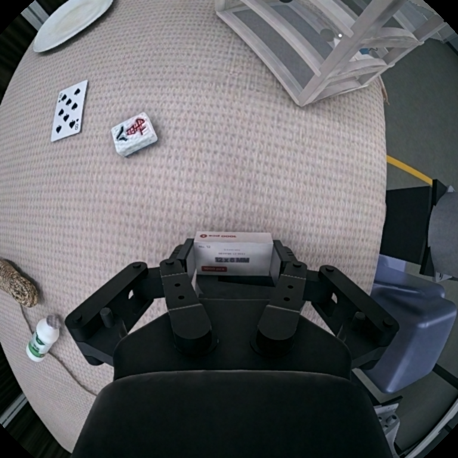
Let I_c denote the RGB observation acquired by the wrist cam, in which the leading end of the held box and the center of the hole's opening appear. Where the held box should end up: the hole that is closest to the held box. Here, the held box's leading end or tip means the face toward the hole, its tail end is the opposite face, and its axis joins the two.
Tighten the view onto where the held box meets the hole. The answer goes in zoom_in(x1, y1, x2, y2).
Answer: zoom_in(120, 190, 330, 400)
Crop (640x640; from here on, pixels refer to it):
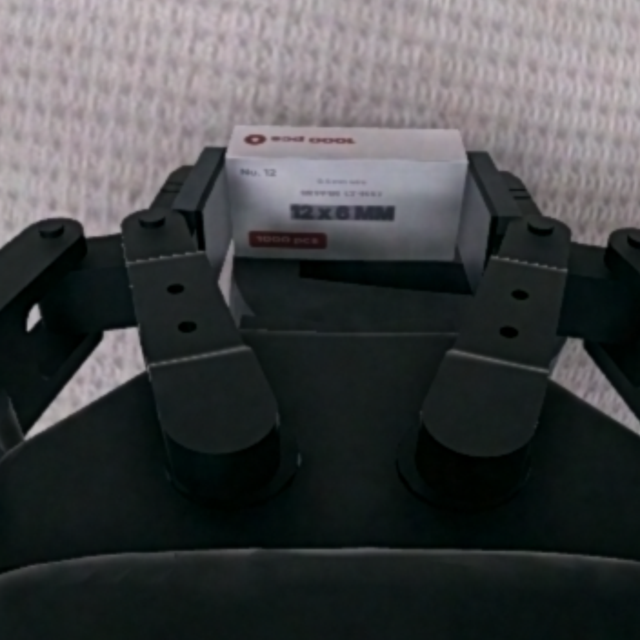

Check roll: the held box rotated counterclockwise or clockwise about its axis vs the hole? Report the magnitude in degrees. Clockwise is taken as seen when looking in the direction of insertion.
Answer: Clockwise, 1.5°

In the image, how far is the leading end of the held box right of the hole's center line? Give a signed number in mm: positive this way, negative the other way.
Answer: -18

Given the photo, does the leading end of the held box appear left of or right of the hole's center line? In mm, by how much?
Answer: Left, 18 mm

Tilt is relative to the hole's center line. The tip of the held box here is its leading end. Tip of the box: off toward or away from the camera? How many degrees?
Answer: Away, 11.6°

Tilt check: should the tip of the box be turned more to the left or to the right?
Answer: left
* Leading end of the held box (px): (344, 241)
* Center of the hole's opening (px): (406, 272)
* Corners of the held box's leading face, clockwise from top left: (242, 221), (446, 225), (453, 261), (234, 257)
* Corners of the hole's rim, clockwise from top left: (300, 245), (499, 266), (514, 298), (298, 277)
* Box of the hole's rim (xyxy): [298, 245, 514, 298]
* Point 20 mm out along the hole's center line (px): (422, 205)
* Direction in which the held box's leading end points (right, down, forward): [-0.01, 0.88, 0.47]
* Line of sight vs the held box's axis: 50.4°
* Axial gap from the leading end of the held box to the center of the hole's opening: 6 mm
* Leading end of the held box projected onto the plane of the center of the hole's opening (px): (340, 260)
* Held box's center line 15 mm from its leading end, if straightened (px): (353, 190)
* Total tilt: 13.2°
